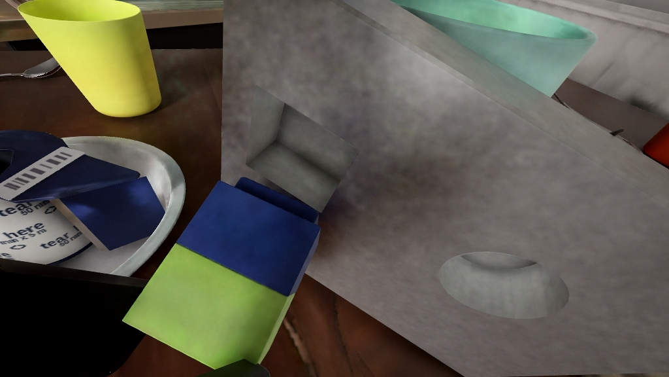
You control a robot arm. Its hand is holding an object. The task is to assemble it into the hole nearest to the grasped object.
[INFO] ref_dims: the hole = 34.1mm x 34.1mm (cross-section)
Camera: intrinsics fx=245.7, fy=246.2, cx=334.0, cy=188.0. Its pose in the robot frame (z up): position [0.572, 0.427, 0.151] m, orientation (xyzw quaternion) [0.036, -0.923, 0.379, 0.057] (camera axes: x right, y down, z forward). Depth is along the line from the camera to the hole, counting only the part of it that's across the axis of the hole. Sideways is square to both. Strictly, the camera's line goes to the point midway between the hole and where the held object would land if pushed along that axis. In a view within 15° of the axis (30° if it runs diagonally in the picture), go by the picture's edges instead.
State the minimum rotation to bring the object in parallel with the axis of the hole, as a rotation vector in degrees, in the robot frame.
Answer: [21, -9, -2]

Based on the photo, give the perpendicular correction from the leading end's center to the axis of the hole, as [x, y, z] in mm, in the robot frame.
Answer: [1.3, -0.5, 14.1]

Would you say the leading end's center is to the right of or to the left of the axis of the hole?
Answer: right

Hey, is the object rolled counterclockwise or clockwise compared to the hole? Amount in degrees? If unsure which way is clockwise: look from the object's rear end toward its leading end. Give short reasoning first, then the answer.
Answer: Across its leading end, its midline runs from (248, 189) to (318, 221)
Matched to the hole, that would run from (248, 187) to (318, 222)
So it's rolled about 7° counterclockwise
=> 7° counterclockwise

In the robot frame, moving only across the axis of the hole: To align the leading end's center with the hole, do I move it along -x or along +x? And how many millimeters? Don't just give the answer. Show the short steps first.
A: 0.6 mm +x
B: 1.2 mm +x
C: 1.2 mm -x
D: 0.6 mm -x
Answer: Move right ≈ -7.9 mm, along [-0.81, 0.34, -0.47]
Move to the far side ≈ -11.8 mm, along [0.44, -0.19, -0.88]
x: -7.9 × -0.81 + -11.8 × 0.44 = 1.2 mm
=> B

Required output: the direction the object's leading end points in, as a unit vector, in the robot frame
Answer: [-0.33, -0.86, 0.38]

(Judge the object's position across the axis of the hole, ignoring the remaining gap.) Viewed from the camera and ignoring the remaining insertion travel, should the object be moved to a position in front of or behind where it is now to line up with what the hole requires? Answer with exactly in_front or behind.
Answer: in_front

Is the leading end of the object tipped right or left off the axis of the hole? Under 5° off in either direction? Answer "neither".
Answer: left

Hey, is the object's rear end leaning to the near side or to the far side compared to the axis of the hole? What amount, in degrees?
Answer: 19° to the far side

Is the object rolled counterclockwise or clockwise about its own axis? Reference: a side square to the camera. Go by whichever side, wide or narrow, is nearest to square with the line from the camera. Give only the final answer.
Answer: counterclockwise

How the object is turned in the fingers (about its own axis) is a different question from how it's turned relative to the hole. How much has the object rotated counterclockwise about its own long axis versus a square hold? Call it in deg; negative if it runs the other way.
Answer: -14

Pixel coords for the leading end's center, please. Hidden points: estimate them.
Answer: (283, 205)

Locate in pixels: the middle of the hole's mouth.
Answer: (293, 158)

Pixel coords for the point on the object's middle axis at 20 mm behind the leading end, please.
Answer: (252, 260)

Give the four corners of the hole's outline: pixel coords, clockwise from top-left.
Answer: (255, 84), (359, 149), (321, 213), (245, 164)

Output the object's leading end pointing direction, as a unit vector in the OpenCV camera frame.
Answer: [0.40, -0.84, 0.36]

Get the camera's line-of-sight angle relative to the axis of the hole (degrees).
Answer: 48

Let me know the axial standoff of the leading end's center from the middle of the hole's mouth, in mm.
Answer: 8.5

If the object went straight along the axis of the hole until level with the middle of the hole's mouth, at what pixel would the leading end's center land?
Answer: (295, 190)

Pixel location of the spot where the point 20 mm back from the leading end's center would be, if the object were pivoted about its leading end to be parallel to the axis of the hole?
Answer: (245, 250)
